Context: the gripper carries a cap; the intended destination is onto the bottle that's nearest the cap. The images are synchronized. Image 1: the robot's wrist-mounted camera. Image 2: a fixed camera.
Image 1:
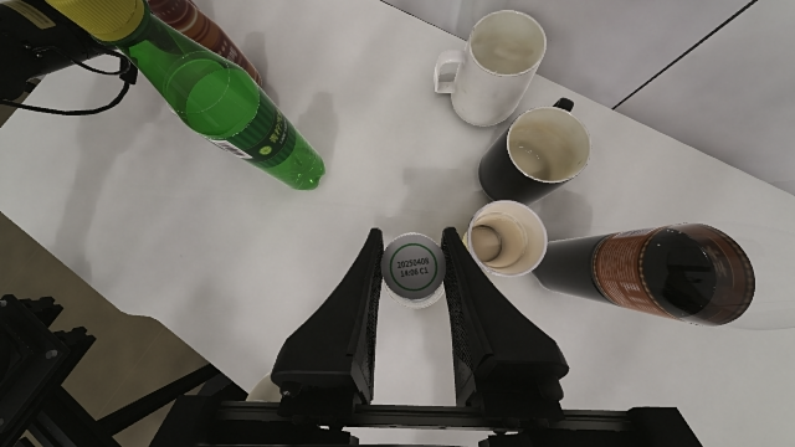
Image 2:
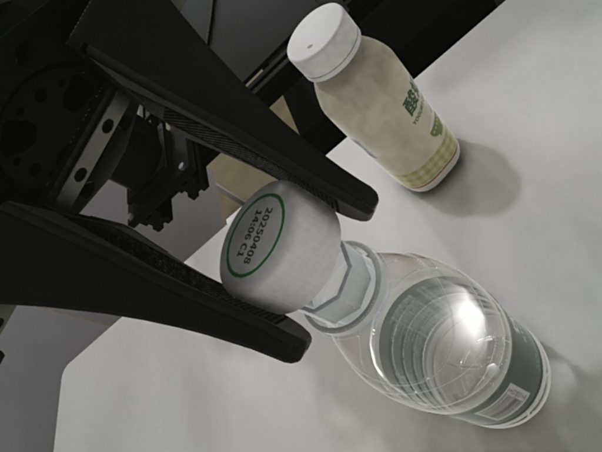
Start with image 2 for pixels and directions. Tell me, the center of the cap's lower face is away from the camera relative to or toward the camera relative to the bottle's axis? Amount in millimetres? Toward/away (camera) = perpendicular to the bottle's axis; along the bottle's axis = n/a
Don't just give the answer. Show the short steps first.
Leading end at (297, 256), bottle at (314, 272)
Gap along the axis ≈ 19.4 mm
Pushed straight on, it lands at (339, 280)
Its miss has a component of 25.6 px toward the camera
Scale that way ≈ 2.54 px/mm
Offset = 25.6 / 2.54 = 10.1 mm
So: Toward, 10.1 mm
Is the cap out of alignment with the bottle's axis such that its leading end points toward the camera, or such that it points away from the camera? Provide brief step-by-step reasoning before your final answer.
If it were straight, the cap would be seen about 46° from end-on
It's seen about 55° from end-on
Its tail end leans 55 - 46 = 9° away from the camera, so its leading end points toward the camera
So: Toward
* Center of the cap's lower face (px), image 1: (412, 262)
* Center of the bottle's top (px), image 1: (415, 279)
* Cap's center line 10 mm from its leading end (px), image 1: (413, 265)
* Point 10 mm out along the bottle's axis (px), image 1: (415, 280)
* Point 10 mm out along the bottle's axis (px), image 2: (294, 260)
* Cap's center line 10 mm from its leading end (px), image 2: (267, 241)
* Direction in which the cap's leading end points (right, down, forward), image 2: [0.72, 0.41, 0.55]
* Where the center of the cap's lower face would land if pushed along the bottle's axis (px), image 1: (412, 261)
